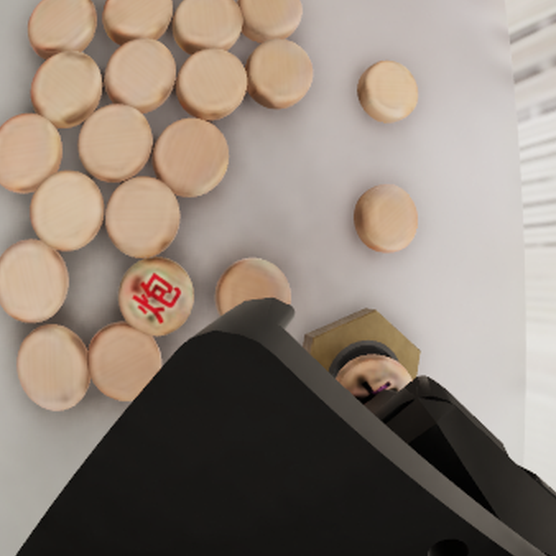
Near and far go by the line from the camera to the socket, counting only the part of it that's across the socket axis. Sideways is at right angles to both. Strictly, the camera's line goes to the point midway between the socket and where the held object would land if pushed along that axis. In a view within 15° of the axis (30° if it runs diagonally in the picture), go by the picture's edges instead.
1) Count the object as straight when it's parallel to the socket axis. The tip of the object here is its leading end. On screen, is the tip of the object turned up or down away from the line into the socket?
up
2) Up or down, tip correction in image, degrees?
Down 7°
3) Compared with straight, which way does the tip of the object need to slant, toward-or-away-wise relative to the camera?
Toward the camera
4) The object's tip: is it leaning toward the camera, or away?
away
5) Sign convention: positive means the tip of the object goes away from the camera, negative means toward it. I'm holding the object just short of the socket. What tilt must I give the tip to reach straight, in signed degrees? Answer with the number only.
-16
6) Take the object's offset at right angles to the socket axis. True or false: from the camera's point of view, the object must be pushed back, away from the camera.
True
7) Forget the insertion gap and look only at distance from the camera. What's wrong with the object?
Too close to the camera.
